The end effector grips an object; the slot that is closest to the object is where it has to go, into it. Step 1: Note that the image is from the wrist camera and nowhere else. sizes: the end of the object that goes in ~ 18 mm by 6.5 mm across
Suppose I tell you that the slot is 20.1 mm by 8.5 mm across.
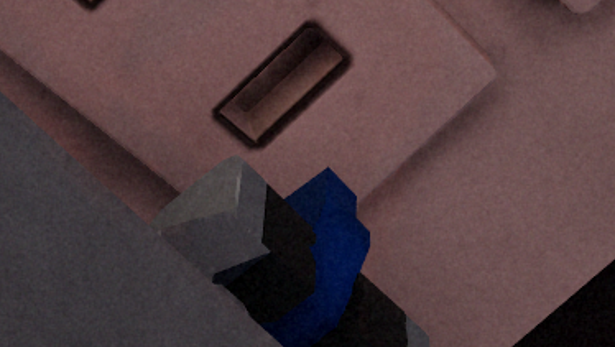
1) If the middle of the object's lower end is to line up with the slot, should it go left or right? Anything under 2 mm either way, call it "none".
right

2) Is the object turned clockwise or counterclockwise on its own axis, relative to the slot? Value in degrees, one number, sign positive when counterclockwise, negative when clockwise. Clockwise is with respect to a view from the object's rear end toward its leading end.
-2

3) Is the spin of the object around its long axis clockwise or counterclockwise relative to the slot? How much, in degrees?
clockwise, 2°

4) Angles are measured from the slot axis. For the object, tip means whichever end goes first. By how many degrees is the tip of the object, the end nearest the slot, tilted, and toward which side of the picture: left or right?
13° to the right

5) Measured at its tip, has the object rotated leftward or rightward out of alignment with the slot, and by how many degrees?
Rightward, 13°

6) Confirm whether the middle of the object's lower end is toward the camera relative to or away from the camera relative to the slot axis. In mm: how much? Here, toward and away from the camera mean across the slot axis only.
away, 6.0 mm

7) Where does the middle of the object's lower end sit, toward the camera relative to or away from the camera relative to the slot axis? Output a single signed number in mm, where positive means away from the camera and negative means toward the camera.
6.0

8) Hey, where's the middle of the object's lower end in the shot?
x=295, y=215

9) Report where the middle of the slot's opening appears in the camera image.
x=282, y=86

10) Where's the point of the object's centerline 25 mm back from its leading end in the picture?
x=285, y=322

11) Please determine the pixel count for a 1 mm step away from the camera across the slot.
5.7

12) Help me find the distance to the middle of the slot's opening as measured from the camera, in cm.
23.1 cm

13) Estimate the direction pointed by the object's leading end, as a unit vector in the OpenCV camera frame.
[0.03, -0.46, 0.88]

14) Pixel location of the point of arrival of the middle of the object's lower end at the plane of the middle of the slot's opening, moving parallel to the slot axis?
x=267, y=126

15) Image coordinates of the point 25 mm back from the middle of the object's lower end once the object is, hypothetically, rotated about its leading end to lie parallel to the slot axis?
x=328, y=316
